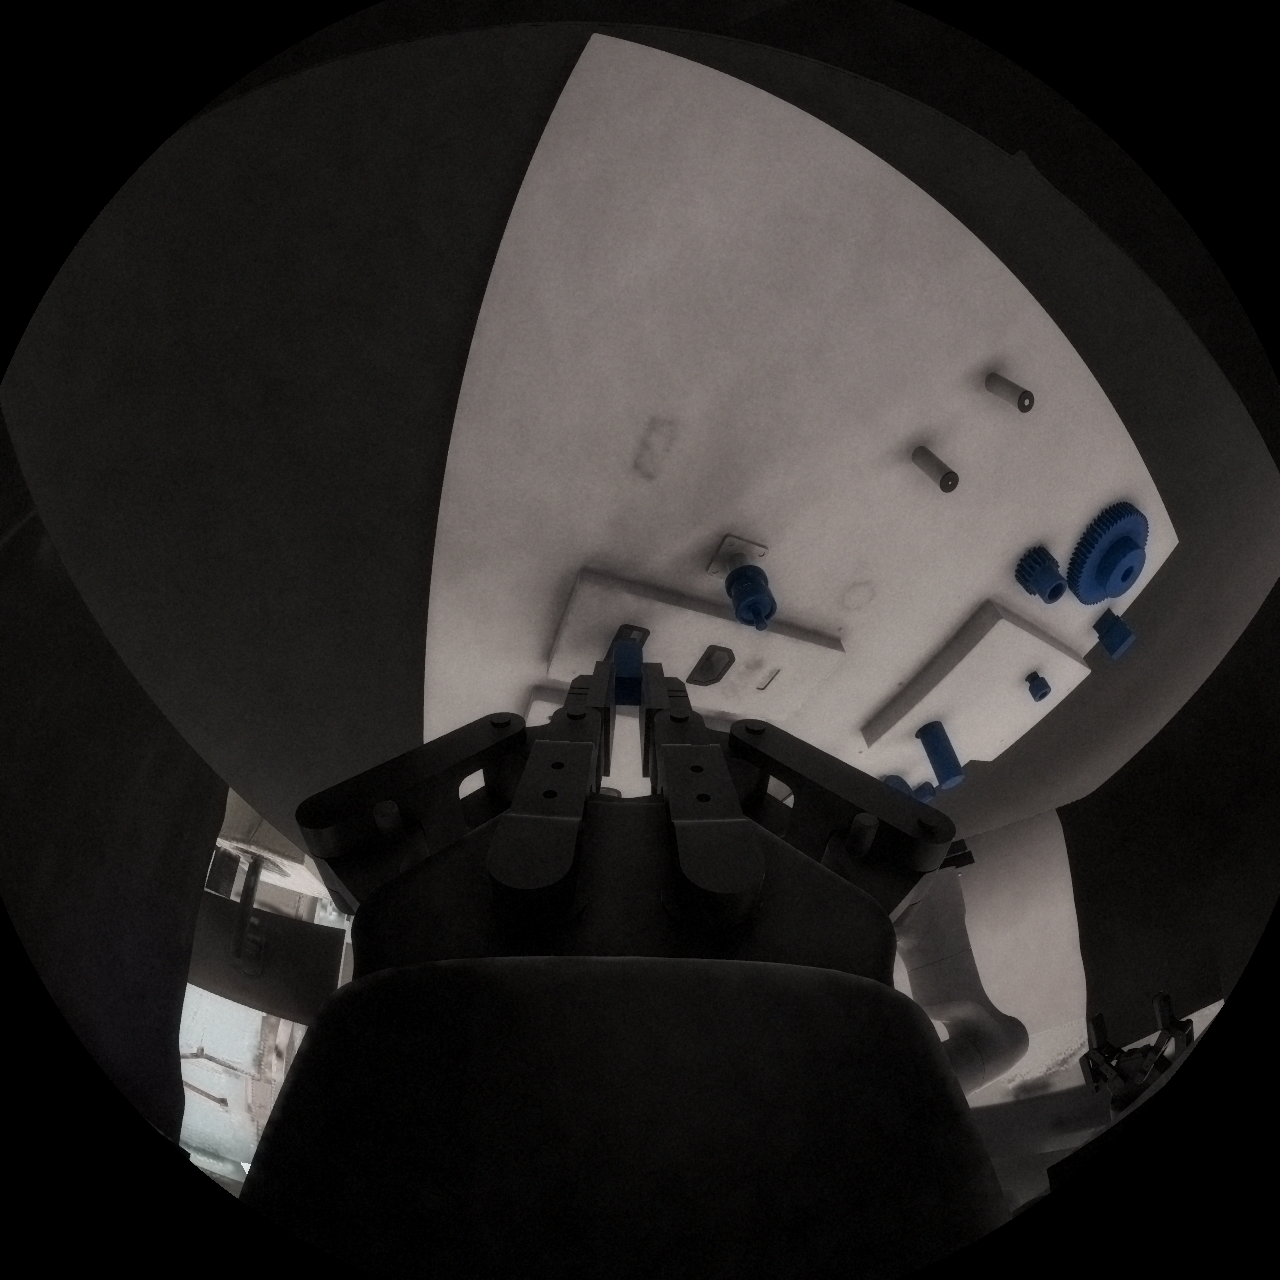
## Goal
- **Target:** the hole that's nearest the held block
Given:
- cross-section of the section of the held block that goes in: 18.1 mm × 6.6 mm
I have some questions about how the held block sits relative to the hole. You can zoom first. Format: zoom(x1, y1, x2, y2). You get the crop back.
zoom(550, 600, 710, 760)
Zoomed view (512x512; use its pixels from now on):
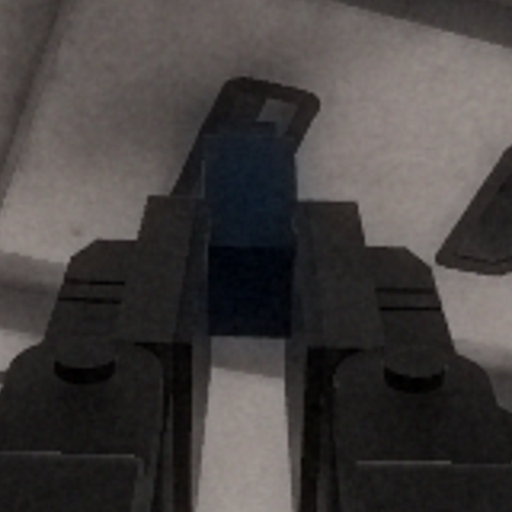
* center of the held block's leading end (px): (246, 195)
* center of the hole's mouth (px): (241, 156)
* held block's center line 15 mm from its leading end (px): (248, 245)
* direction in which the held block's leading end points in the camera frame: [-0.04, -0.31, 0.95]
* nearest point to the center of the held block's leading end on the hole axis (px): (244, 193)
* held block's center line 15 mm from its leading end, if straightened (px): (253, 296)
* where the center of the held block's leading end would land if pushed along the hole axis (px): (244, 157)
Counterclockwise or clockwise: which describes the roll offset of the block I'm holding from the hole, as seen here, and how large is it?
Counterclockwise, 18°.
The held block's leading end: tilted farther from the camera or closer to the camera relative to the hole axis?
farther
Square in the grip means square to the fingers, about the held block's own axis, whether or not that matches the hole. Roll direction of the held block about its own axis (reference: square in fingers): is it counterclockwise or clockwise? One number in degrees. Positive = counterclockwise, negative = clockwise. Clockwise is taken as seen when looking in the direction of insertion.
+1
